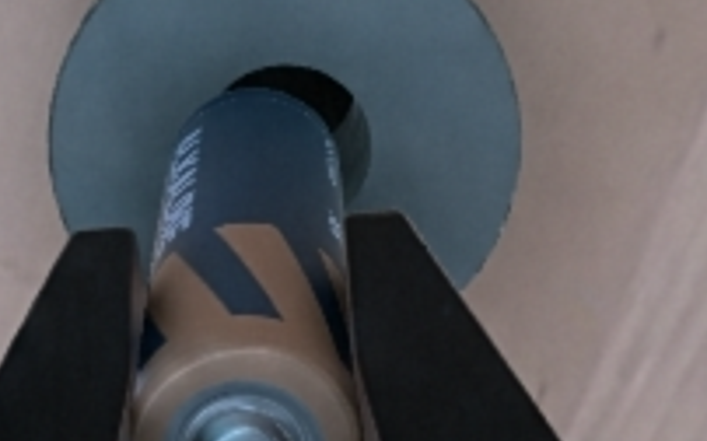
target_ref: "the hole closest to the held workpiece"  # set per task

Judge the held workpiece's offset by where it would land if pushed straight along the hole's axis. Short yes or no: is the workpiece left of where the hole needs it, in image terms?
Yes
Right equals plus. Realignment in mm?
2.7 mm
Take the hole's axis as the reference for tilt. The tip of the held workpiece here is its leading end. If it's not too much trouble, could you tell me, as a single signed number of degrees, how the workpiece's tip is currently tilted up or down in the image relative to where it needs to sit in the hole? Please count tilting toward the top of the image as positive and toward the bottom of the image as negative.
+5°
